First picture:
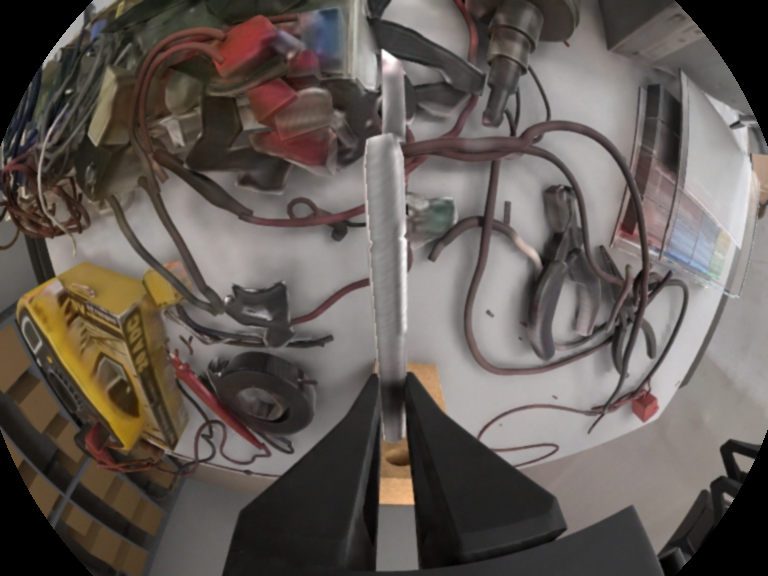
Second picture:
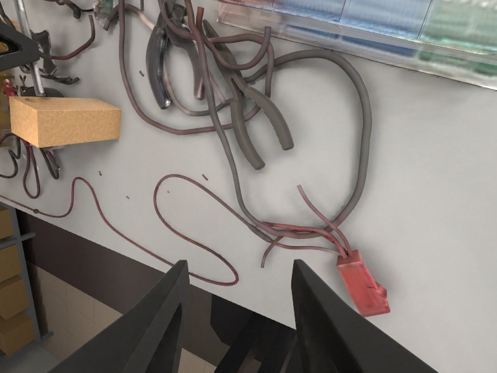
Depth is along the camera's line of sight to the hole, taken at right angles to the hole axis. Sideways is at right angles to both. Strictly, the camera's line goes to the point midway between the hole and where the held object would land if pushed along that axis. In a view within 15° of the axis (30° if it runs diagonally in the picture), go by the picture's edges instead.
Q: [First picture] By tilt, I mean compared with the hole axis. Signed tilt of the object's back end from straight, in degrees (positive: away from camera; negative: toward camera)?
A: -8°
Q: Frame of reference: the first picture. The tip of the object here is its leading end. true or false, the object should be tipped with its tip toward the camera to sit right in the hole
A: true
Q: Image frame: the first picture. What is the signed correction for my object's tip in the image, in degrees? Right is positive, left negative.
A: -9°
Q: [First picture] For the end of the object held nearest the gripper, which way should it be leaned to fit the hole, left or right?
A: right
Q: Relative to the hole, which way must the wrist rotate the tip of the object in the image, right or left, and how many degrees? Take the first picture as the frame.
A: Left, 9 degrees
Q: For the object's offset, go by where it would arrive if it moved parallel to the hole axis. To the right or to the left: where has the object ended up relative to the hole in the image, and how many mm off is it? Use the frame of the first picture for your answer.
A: To the left, 5.9 mm
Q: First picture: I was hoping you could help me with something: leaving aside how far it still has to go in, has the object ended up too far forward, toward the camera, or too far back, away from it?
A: back
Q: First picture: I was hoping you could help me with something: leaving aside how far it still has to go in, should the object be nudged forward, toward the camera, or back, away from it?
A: forward
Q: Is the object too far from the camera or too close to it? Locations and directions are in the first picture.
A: Too far from the camera, by 7.4 mm.
